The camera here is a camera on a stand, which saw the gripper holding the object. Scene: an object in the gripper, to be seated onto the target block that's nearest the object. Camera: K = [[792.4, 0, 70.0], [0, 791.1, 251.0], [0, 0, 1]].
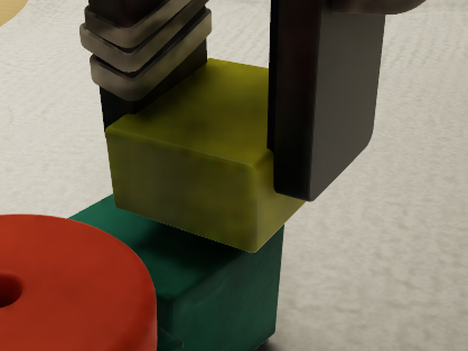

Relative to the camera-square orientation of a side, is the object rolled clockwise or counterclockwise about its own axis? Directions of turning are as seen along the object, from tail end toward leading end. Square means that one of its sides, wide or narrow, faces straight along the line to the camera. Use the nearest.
Clockwise
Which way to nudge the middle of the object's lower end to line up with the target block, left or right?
Left
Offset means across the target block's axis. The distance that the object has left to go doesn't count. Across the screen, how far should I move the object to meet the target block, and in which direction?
11.6 mm to the left
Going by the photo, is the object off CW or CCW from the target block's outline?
It's off 5° CCW.
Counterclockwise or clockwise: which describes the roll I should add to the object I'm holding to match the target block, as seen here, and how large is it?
Clockwise, 5°.
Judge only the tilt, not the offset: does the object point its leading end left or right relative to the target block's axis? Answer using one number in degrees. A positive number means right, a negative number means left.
+4
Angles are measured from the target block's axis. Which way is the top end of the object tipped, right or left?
It's tipped left.
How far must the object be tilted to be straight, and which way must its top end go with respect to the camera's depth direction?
3 degrees, top end away from the camera
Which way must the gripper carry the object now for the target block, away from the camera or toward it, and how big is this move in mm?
Away from the camera, 1.4 mm.
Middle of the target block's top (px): (160,226)
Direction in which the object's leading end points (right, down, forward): [0.14, 0.80, 0.58]
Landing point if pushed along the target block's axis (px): (228,231)
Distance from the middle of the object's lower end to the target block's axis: 1.17 cm
